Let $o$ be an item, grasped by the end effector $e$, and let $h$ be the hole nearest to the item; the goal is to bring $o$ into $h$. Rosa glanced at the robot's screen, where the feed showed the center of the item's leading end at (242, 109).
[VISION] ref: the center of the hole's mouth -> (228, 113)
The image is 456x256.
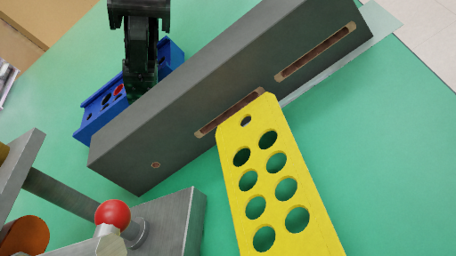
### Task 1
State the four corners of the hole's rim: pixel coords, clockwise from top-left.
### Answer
(198, 130), (255, 90), (259, 95), (203, 134)

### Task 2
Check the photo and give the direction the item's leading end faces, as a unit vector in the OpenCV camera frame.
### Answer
[-0.16, -0.63, 0.76]

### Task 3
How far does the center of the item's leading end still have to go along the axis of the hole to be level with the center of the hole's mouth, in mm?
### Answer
16.4 mm

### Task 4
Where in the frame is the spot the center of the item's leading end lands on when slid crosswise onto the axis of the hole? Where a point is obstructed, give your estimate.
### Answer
(231, 126)

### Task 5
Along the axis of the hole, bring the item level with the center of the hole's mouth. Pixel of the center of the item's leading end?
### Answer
(238, 96)

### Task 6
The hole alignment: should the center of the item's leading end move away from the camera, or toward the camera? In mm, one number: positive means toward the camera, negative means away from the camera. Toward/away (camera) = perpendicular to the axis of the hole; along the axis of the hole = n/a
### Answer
-13.5

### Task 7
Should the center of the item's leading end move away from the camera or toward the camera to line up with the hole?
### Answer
away
